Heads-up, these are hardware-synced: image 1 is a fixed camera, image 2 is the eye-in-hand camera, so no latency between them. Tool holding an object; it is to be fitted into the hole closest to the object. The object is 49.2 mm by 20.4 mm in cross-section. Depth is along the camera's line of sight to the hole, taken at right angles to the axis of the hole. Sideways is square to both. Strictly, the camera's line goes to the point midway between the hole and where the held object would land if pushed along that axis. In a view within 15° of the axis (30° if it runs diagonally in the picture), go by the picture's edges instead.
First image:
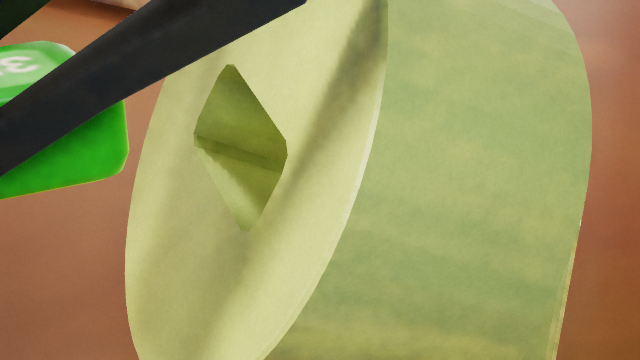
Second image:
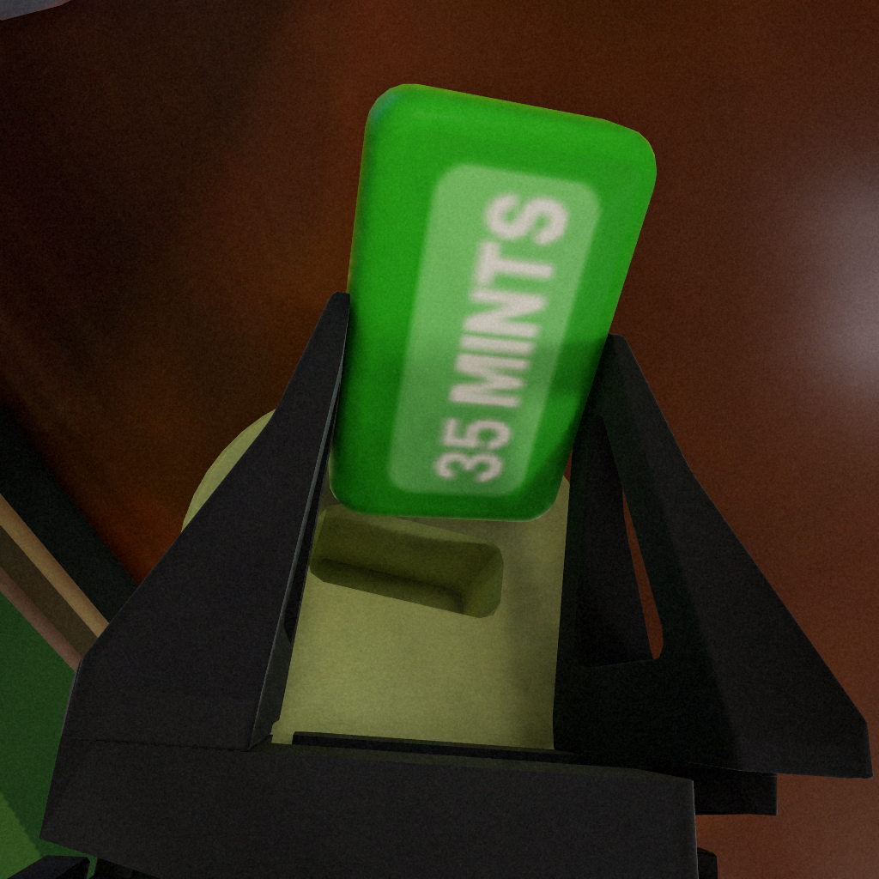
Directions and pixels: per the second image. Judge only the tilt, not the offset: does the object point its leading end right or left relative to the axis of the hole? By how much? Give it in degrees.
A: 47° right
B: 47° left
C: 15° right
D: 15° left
C

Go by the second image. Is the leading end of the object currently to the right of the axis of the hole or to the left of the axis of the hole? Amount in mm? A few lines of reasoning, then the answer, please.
Leading end at (437, 500), hole at (409, 560)
Gap along the axis ≈ 33.4 mm
Pushed straight in, it lands at (403, 558)
Its miss has a component of 5.8 px left
Scale that way ≈ 3.86 px/mm
Offset = 5.8 / 3.86 = 1.5 mm
So: Left, 1.5 mm

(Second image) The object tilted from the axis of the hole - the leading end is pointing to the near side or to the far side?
Near side

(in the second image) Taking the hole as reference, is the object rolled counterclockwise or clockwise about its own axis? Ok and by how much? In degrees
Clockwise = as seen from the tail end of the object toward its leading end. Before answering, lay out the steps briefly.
Across its leading end, its midline runs from (339, 495) to (528, 504)
Matched to the hole, that would run from (341, 484) to (531, 515)
So it's rolled about 11° counterclockwise
So: Counterclockwise, 11°
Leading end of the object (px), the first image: (100, 101)
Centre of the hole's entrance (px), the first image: (237, 143)
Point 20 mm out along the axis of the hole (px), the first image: (156, 117)
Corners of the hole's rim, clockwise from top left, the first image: (227, 55), (293, 151), (247, 242), (189, 136)
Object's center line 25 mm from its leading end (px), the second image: (458, 400)
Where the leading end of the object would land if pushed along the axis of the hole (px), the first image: (238, 146)
